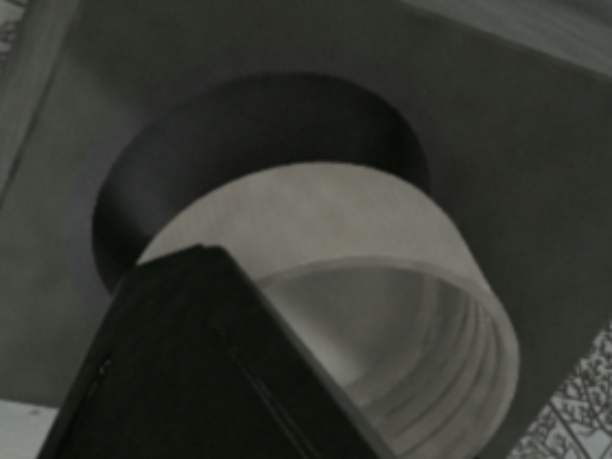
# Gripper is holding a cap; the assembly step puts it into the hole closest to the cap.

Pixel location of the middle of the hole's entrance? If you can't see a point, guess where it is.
(265, 222)
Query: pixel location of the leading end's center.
(293, 298)
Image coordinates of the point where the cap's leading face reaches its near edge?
(246, 169)
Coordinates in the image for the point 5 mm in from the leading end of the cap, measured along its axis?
(303, 329)
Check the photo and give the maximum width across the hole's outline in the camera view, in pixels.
347 px
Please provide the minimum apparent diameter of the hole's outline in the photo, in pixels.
268 px
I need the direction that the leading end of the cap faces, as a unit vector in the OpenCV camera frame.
[-0.18, -0.53, 0.83]
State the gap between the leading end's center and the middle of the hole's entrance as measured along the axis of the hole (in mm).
8.6 mm
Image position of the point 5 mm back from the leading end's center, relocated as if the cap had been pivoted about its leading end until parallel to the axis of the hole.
(304, 329)
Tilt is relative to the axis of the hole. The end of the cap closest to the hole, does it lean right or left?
It leans right.
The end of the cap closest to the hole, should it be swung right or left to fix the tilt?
It should be swung left.
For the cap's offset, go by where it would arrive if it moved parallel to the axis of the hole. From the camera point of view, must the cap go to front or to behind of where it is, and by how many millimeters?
To front, 4.8 mm
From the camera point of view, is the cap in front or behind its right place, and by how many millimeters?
Behind, 4.8 mm
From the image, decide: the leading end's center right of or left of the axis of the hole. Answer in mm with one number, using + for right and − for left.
0.0
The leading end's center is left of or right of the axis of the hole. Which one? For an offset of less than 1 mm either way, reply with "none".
none
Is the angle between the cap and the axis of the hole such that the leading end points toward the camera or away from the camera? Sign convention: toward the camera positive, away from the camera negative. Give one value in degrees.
1
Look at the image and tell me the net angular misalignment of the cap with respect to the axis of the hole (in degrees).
2°
